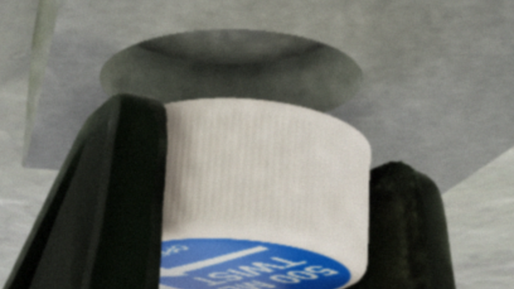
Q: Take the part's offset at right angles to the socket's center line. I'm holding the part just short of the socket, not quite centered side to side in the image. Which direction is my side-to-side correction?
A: Leftward.
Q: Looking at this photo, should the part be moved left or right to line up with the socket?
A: It should be moved left.
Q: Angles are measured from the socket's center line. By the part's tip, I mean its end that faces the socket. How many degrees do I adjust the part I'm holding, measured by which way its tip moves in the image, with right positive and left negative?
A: -3°
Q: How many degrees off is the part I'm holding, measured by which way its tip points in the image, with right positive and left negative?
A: 3°
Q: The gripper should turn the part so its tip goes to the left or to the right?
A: So the tip goes to the left.
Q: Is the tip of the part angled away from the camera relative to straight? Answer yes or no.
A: yes
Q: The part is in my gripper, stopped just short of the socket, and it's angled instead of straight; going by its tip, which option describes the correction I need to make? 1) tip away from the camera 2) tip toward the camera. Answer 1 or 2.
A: 2
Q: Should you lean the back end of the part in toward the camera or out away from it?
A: away
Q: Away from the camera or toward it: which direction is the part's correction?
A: Toward the camera.
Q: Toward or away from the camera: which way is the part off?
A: Away from the camera
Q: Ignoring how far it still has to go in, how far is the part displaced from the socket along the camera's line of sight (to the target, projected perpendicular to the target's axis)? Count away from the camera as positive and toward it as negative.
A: +2.8 mm
